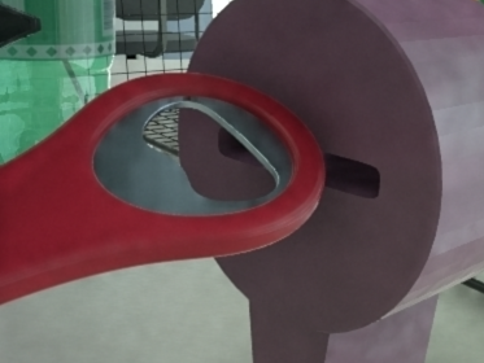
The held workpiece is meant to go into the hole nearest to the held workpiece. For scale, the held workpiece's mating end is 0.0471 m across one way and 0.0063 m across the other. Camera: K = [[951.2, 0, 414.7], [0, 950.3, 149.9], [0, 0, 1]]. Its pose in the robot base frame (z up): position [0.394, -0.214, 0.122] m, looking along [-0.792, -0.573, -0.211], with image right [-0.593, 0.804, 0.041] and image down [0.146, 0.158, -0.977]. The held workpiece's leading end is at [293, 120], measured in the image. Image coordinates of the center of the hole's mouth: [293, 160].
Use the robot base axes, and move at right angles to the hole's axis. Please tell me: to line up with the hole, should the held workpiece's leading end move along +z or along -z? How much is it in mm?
9.7 mm -z
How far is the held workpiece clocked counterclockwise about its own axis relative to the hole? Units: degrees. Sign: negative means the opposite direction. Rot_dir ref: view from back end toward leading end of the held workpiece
-27
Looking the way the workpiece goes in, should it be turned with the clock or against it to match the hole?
Against it
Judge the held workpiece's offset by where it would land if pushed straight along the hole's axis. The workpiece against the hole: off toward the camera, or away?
toward the camera
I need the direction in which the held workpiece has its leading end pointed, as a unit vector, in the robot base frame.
[-0.98, 0.05, 0.18]
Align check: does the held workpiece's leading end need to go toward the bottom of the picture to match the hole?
Yes
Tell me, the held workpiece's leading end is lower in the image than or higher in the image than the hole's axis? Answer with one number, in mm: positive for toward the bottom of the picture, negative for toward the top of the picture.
-8.5
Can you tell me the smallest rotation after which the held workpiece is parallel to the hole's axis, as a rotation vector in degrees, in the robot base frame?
[0, -10, 3]
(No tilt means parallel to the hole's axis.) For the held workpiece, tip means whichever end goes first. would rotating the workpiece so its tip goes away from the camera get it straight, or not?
yes
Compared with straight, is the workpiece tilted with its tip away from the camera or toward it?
It's tilted with its tip toward the camera.
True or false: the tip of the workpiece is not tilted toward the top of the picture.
False
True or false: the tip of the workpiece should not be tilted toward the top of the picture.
True
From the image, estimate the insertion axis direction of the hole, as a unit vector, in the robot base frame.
[-1.00, 0.00, 0.00]
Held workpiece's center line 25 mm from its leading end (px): [200, 157]
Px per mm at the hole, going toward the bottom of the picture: 4.6
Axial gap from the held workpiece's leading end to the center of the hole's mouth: 3.2 mm
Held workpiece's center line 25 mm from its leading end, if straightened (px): [202, 136]
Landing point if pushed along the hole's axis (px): [303, 118]
